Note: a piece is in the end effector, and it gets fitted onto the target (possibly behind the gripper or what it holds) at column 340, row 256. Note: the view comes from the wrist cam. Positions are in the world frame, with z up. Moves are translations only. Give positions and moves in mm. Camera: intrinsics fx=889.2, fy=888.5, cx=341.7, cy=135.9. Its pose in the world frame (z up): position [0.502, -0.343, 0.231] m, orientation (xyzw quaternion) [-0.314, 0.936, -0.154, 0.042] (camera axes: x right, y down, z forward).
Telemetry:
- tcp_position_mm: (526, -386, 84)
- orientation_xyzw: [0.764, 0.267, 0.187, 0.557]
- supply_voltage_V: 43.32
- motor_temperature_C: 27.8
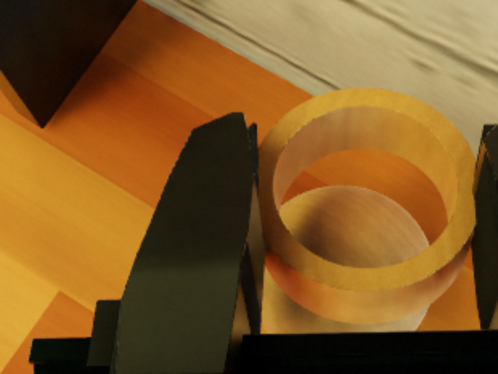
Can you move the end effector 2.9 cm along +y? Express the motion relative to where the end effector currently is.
(0, 29, 0)
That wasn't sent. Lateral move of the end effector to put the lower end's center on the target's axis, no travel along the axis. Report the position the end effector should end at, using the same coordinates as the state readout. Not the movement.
(527, -381, 84)
